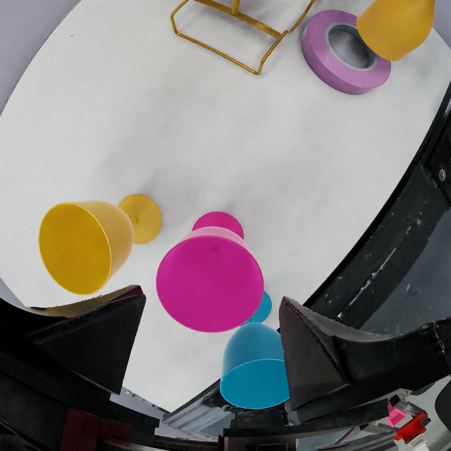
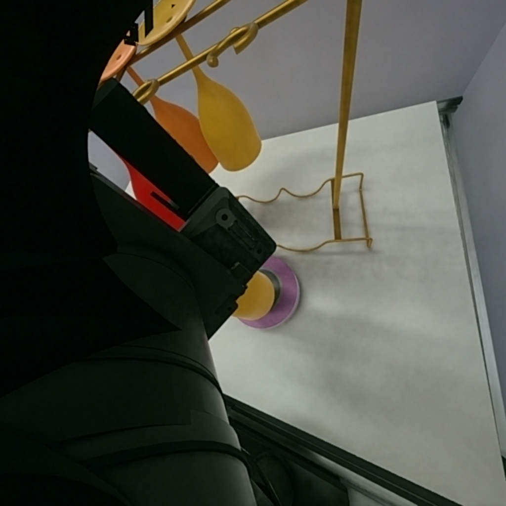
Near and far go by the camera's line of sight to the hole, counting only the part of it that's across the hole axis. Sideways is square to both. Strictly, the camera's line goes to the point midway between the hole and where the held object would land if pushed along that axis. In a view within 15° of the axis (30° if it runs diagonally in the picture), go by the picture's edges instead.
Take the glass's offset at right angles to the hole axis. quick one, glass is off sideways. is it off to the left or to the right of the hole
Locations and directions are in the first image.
to the right
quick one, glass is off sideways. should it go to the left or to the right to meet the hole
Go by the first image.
to the left
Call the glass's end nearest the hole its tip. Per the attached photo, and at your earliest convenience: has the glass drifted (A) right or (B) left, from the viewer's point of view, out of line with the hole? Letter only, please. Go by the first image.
A
